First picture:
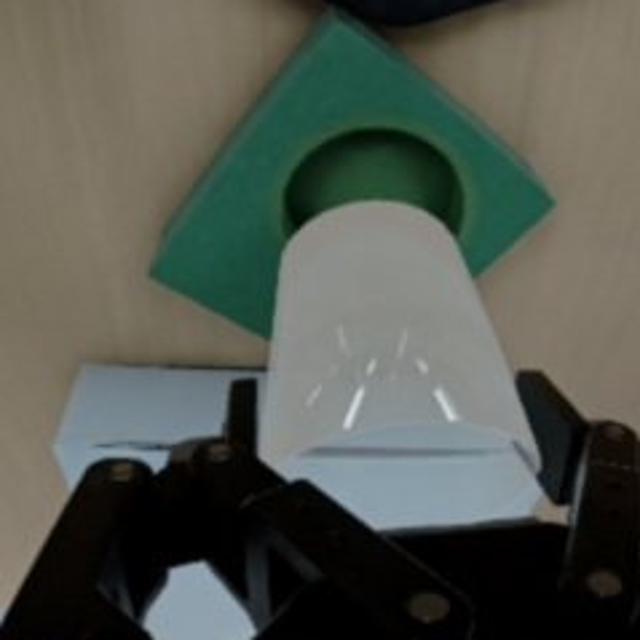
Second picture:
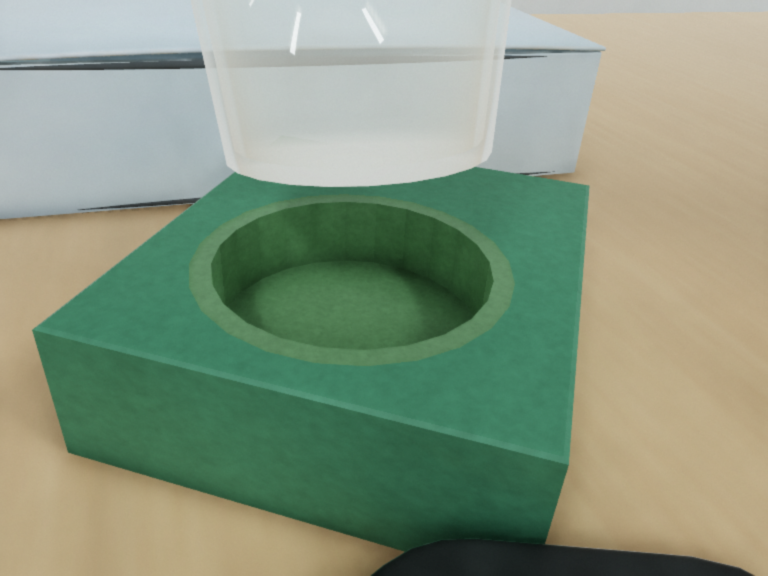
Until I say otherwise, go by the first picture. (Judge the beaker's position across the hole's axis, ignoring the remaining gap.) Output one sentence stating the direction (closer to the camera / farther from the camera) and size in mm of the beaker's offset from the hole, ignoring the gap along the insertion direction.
The beaker is 7 mm farther from the camera.

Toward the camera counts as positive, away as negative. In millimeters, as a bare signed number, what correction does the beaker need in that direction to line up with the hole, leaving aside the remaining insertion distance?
7

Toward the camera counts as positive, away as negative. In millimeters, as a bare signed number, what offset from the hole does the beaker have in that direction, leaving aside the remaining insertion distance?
-7

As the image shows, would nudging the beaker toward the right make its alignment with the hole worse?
No

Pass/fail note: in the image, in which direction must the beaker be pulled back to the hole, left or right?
Right

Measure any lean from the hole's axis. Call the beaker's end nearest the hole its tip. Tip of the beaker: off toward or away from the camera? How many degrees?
Toward, 10°

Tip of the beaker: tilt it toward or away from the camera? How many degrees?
Away, 10°

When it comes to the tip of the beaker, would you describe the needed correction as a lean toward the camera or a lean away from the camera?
Away
